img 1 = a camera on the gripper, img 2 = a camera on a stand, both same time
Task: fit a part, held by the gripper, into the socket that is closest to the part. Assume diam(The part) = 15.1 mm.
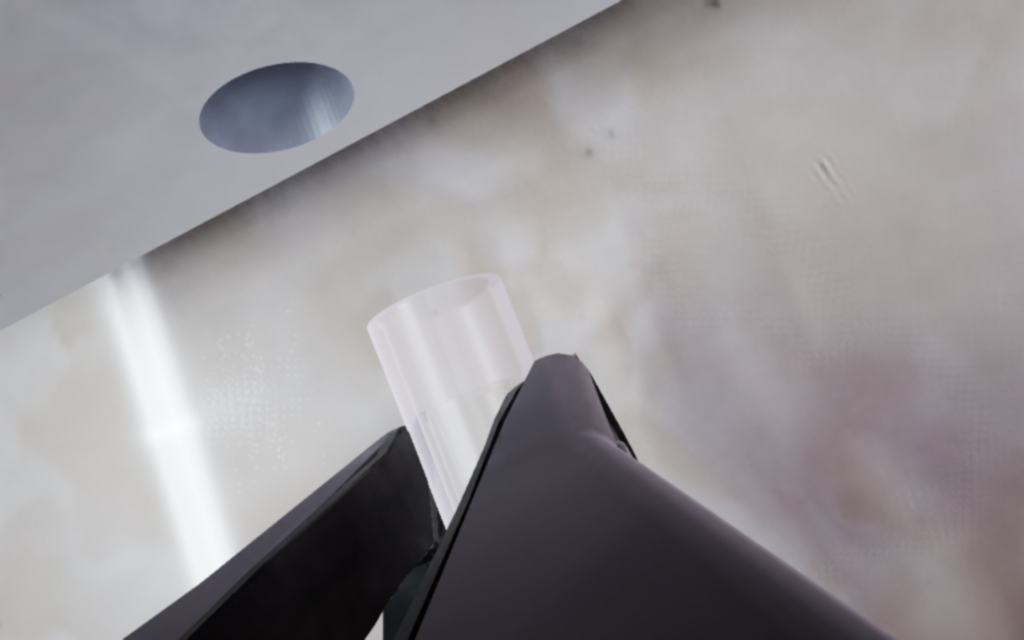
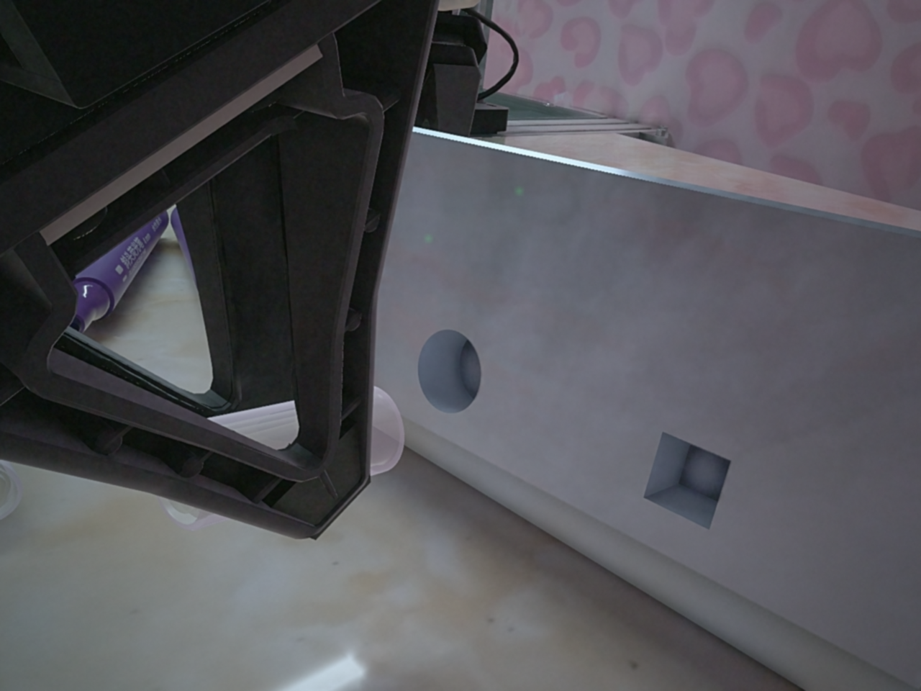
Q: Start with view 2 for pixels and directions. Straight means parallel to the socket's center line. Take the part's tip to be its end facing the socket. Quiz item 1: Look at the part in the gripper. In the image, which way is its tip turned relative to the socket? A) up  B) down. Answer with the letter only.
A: A
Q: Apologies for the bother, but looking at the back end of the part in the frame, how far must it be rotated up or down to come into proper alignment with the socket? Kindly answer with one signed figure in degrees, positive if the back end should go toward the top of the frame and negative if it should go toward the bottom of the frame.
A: +4°
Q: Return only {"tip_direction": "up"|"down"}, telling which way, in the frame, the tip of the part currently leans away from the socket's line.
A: {"tip_direction": "up"}
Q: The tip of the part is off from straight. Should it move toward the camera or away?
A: away
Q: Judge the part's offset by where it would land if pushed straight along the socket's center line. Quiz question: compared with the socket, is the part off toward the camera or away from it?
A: Toward it
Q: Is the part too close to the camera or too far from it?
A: Too close
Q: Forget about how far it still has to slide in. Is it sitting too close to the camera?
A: Yes
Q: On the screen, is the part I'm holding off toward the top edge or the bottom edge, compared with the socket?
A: bottom
